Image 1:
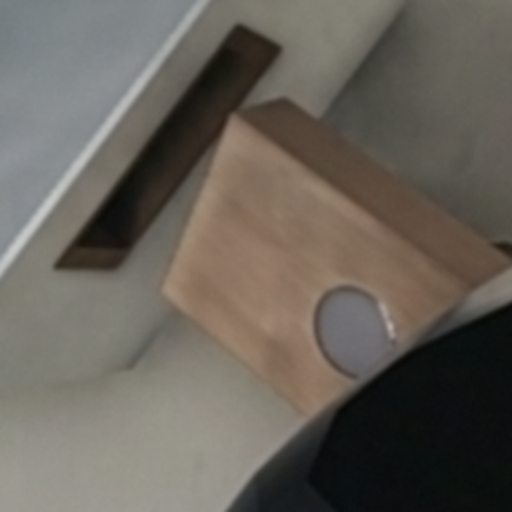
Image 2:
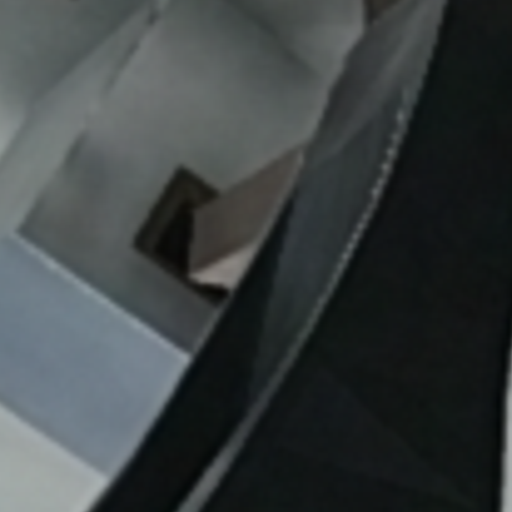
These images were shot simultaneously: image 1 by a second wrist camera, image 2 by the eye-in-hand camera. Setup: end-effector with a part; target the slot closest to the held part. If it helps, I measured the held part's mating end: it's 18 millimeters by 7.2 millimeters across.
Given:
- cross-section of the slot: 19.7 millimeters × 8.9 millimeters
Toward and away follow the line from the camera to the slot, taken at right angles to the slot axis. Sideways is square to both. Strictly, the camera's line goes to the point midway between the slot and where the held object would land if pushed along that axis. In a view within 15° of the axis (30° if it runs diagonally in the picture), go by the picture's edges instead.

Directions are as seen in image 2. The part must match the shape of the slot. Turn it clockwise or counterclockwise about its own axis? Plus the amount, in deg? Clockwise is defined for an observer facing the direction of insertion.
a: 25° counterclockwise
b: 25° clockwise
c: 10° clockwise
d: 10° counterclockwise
b
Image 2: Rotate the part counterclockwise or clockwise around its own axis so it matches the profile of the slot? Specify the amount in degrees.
Clockwise, 25°
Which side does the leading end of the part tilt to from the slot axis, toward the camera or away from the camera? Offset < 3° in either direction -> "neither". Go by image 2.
Away
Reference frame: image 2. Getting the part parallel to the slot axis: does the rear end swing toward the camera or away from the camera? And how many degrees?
Away, 5°
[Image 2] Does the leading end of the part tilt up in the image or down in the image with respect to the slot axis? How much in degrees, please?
0°
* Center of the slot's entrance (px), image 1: (174, 151)
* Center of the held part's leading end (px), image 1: (220, 192)
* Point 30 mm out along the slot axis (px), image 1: (456, 384)
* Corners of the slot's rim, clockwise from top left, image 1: (225, 46), (265, 65), (127, 249), (73, 247)
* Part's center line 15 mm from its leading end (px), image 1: (360, 300)
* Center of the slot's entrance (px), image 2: (249, 271)
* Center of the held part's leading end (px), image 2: (274, 259)
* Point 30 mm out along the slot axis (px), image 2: (396, 194)
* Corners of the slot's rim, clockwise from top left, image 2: (192, 182), (342, 289), (306, 358), (151, 250)
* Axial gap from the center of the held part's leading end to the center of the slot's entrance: 5 mm
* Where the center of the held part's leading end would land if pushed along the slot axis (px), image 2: (250, 272)
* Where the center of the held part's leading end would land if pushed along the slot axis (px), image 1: (173, 153)
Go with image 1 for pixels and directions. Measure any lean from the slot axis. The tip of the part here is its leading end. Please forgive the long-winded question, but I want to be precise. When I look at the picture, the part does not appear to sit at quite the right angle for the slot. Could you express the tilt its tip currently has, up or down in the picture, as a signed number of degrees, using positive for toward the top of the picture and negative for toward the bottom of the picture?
-2°
